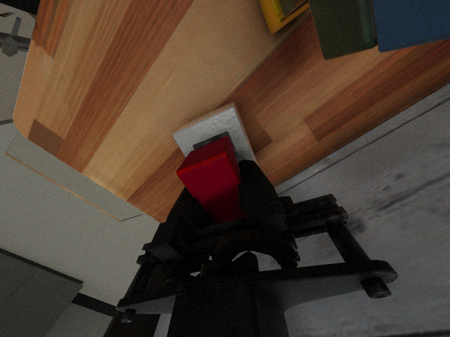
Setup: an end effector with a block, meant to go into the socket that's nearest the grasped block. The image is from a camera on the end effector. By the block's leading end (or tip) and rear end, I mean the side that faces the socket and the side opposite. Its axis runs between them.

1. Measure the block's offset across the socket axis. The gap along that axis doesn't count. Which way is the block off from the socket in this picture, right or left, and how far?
Right, 1.9 mm

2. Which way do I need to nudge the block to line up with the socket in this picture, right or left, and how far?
Left, 1.9 mm

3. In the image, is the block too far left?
No

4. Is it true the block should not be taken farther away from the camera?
No

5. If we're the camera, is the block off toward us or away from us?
toward us

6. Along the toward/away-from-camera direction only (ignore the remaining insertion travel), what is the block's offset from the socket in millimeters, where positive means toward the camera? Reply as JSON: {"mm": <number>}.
{"mm": 2.6}
